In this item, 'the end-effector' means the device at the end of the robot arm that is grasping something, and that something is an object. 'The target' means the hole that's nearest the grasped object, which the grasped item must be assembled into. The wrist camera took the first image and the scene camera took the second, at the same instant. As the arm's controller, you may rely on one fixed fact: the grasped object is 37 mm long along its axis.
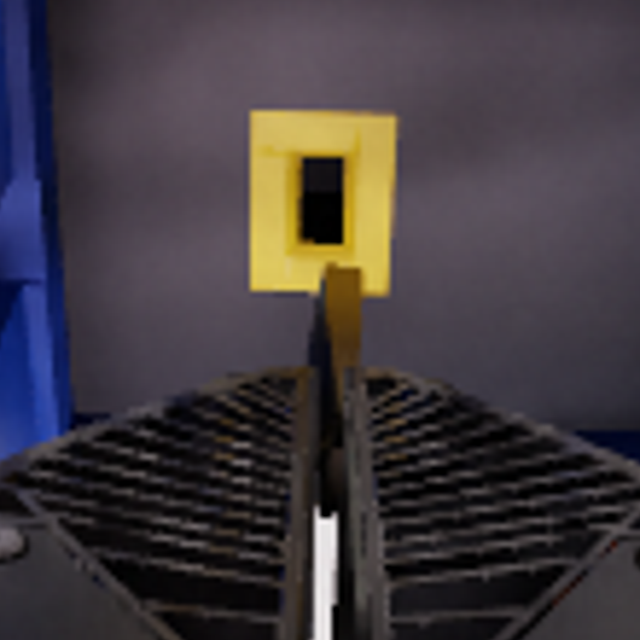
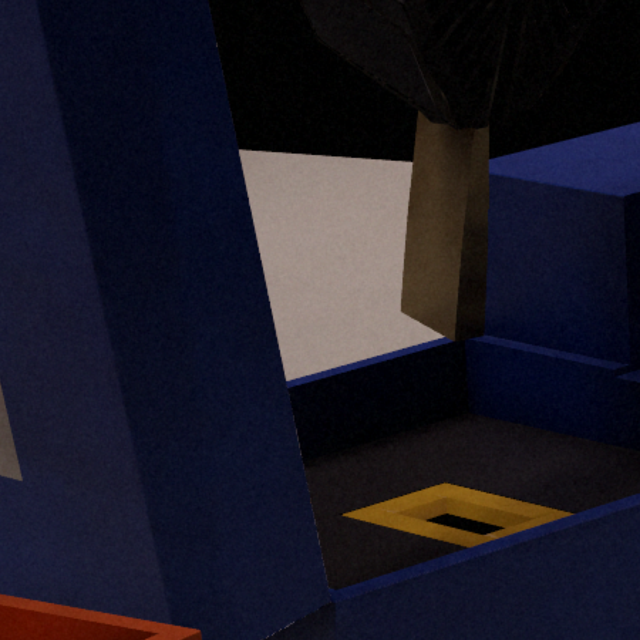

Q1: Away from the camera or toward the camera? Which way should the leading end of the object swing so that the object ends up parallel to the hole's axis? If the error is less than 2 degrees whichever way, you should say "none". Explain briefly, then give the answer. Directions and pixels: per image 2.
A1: If it were straight, the object would be seen about 76° from end-on
It's seen about 69° from end-on
Its rear end leans 76 - 69 = 7° toward the camera, so its leading end points away from the camera
Answer: toward
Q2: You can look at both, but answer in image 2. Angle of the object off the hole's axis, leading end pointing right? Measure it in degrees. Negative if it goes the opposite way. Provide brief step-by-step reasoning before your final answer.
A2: Leading end at (442, 324)
20 mm back along its center line: (451, 167)
If it were straight, that would be at (433, 161)
The difference has a component of 17.4 px right
At about 8.39 px/mm, that's 17.4 / 8.39 = 2.1 mm
Its rear end leans asin(2.1 / 20) = 6° that way, so its leading end points left
Answer: -6
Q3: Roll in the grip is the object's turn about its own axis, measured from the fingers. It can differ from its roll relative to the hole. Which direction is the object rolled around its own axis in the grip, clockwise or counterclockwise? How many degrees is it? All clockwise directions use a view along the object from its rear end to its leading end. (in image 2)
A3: clockwise, 9 degrees
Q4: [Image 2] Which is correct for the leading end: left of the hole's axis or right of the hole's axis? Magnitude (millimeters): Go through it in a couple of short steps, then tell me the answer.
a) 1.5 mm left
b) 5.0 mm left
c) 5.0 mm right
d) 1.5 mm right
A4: Leading end at (442, 324), hole at (464, 515)
Gap along the axis ≈ 24.5 mm
Pushed straight in, it lands at (452, 519)
Its miss has a component of 12.6 px left
Scale that way ≈ 8.21 px/mm
Offset = 12.6 / 8.21 = 1.5 mm
Answer: a
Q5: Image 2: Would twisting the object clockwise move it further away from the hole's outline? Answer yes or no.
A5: Yes
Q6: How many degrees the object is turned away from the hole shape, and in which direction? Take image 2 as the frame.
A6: 8° clockwise
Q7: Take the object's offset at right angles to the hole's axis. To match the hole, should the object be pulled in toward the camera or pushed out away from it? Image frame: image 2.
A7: Pushed out
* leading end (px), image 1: (334, 312)
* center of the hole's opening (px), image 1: (321, 205)
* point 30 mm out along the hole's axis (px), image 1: (315, 338)
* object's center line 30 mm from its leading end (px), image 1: (334, 443)
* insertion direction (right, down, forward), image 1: [0.04, -0.42, 0.91]
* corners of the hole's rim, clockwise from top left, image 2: (400, 512), (446, 498), (529, 519), (483, 533)
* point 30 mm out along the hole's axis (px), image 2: (452, 277)
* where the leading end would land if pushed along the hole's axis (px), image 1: (336, 207)
